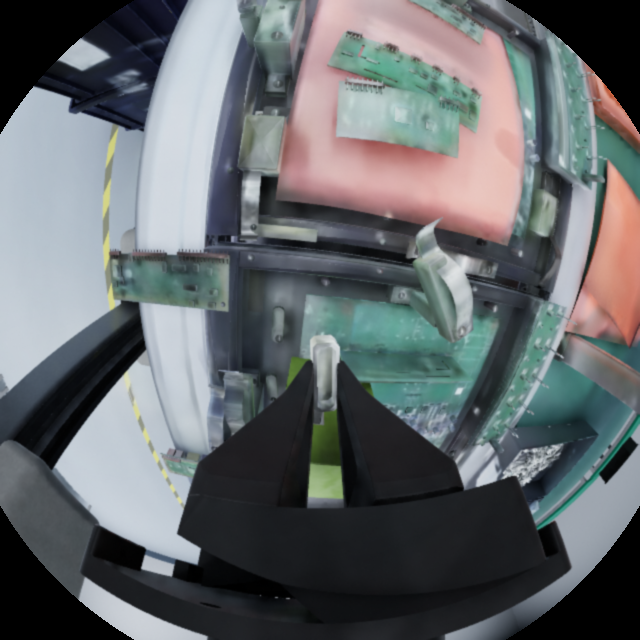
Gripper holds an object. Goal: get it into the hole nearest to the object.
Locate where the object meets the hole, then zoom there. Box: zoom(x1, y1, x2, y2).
zoom(230, 290, 390, 450)
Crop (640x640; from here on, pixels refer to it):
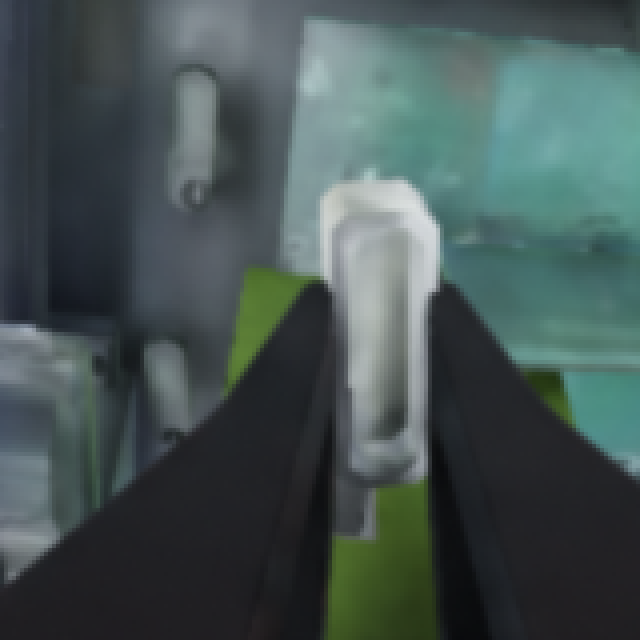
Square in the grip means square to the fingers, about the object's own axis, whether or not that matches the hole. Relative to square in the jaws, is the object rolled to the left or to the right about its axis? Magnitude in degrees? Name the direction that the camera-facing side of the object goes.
Right, 9°
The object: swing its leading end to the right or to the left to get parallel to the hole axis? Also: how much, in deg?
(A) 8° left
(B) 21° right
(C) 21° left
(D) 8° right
A
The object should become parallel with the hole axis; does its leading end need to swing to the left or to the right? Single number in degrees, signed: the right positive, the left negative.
-8
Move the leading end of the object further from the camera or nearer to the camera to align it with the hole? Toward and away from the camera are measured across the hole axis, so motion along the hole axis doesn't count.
Further
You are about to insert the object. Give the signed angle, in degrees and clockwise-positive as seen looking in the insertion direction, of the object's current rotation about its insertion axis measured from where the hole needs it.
-9°
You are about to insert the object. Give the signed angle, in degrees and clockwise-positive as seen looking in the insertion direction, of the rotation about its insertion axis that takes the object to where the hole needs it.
+9°
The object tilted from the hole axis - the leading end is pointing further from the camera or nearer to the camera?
Nearer
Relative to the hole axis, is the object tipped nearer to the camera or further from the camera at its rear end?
Further
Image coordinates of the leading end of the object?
[377, 461]
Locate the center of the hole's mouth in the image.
[327, 504]
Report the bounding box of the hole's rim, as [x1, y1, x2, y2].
[280, 471, 371, 537]
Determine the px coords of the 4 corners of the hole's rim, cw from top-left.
[285, 471], [371, 480], [371, 537], [280, 528]
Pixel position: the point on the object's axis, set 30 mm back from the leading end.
[377, 243]
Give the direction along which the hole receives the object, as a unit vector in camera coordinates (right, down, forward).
[-0.13, 0.91, 0.39]
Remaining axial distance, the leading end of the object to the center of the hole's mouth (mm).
17 mm
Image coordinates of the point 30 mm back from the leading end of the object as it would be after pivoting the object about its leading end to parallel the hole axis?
[416, 255]
